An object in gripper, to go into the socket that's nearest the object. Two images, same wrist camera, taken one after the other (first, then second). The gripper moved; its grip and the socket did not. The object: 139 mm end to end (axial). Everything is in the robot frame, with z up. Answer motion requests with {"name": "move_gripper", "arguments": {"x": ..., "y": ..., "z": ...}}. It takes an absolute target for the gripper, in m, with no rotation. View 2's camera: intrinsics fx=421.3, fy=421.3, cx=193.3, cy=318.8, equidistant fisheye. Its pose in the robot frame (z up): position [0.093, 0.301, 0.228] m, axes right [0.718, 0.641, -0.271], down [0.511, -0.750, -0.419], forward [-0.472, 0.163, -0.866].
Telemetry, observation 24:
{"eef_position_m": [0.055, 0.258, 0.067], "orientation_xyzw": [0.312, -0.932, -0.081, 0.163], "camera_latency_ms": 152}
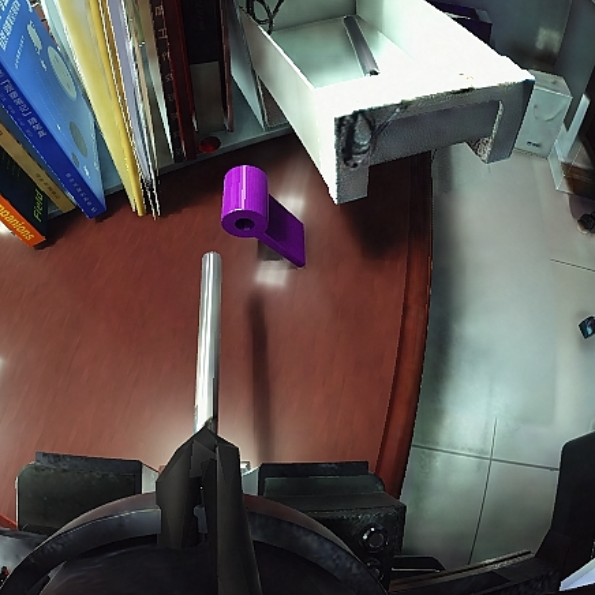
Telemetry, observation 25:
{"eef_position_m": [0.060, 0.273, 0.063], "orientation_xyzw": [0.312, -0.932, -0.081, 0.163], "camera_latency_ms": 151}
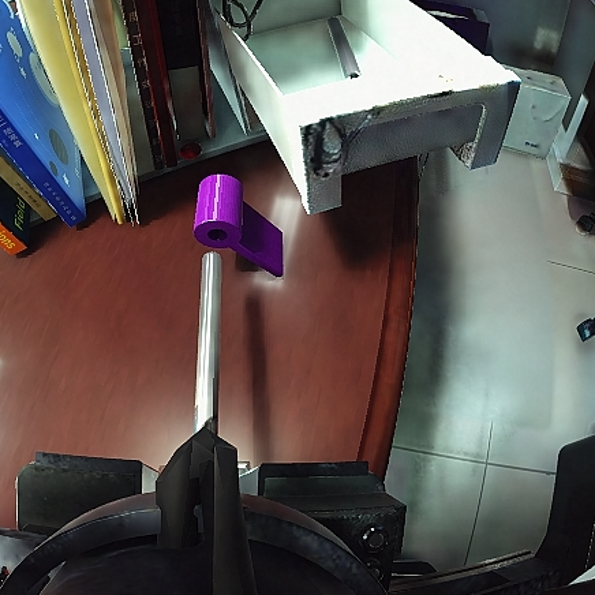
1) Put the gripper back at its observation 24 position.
{"name": "move_gripper", "arguments": {"x": 0.055, "y": 0.258, "z": 0.067}}
